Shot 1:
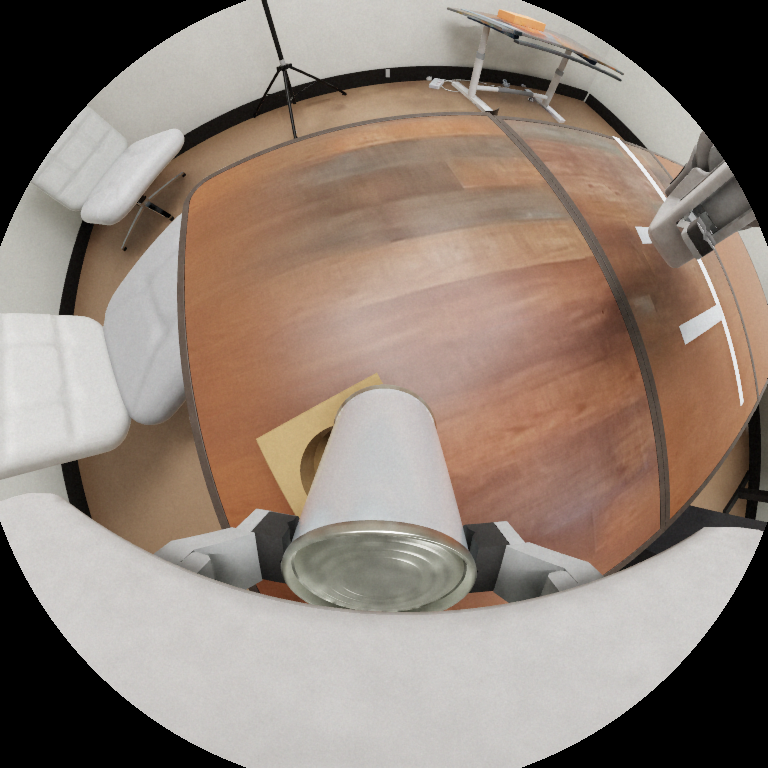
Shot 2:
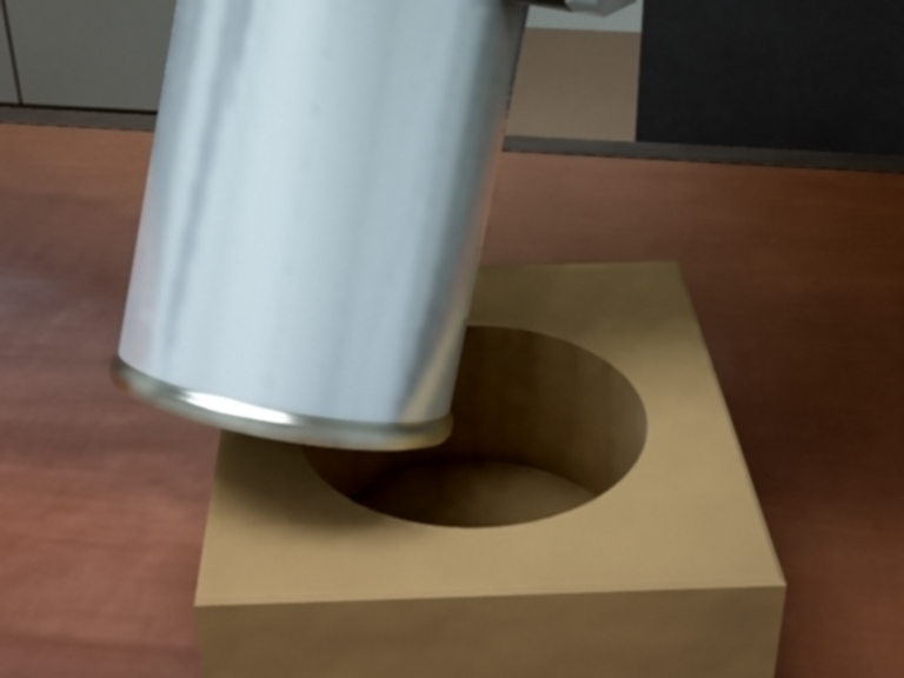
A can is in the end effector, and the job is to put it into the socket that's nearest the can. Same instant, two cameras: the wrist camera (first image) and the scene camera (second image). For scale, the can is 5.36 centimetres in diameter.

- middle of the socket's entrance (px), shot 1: [348, 474]
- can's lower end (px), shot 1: [384, 432]
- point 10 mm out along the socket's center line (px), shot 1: [346, 477]
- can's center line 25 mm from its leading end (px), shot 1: [383, 460]
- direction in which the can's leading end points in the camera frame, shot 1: [0.02, -0.34, 0.94]
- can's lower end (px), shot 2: [281, 404]
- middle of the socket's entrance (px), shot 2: [472, 417]
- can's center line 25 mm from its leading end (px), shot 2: [310, 246]
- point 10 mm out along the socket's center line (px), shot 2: [472, 367]
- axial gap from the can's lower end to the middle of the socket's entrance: 12.2 mm
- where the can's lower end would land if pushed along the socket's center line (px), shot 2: [287, 466]
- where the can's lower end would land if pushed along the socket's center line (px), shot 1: [385, 431]

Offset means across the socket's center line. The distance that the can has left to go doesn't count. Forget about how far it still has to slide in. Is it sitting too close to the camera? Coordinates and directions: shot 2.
Yes

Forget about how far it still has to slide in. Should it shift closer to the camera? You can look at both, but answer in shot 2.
No

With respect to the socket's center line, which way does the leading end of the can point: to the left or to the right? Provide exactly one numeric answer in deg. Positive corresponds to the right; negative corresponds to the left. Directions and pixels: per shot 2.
-13.1

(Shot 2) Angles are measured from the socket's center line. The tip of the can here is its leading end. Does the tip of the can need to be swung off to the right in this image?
Yes.

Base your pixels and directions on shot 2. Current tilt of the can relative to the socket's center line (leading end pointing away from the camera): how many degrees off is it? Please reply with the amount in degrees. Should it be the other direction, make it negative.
-23.7

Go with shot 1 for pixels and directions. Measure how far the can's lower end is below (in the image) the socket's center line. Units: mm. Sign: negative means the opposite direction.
-25.1

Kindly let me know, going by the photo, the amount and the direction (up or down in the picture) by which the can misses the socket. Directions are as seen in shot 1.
Up, 25.1 mm
